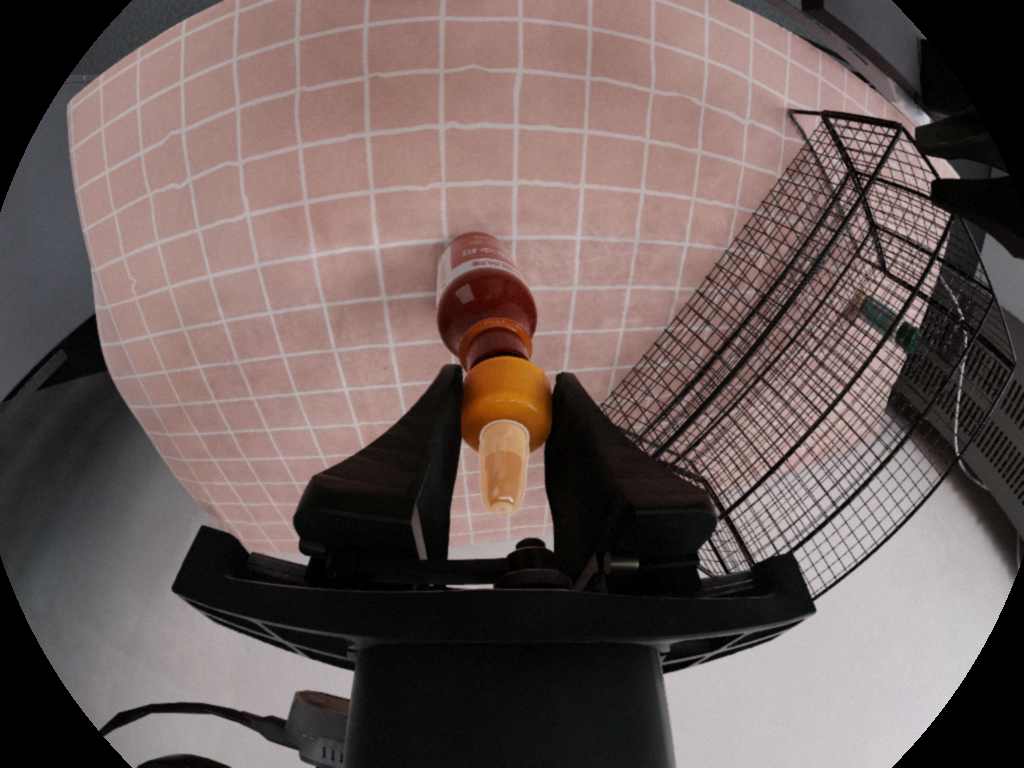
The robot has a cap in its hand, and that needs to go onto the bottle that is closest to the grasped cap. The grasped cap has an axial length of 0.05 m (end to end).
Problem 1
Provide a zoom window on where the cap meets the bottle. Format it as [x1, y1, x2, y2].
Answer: [380, 320, 610, 550]
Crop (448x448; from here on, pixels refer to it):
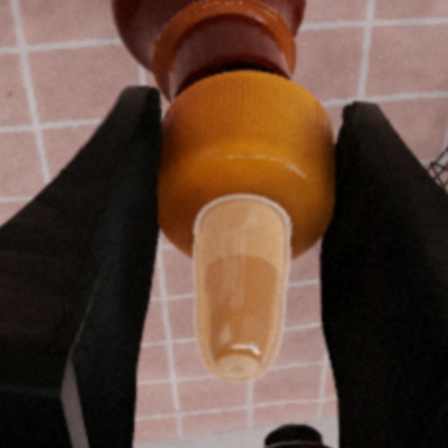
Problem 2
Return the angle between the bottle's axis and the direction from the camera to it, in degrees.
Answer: 35.2°
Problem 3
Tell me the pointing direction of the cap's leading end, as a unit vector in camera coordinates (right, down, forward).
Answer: [-0.01, -0.62, 0.78]
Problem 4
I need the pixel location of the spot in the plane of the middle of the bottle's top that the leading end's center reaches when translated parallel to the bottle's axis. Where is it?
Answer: (237, 107)
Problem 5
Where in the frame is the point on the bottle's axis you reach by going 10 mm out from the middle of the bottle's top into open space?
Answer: (242, 138)
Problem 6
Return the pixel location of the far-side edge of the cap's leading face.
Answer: (261, 202)
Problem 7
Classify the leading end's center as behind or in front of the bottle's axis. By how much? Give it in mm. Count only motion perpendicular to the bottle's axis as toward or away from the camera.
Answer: In front, 0.2 mm
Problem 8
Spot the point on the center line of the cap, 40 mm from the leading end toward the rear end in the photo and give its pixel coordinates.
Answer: (244, 319)
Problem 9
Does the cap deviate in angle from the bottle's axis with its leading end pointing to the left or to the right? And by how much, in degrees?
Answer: Right, 9.3°
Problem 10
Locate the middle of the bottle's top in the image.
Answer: (235, 108)
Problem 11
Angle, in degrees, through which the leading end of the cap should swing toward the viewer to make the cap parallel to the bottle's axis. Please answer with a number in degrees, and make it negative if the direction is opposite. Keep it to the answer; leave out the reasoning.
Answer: -1.2
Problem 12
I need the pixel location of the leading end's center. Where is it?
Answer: (246, 141)
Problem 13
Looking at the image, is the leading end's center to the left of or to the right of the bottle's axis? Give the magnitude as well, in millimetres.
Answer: Right, 0.5 mm
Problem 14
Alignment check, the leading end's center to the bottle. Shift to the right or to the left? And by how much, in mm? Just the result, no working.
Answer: Left, 0.5 mm
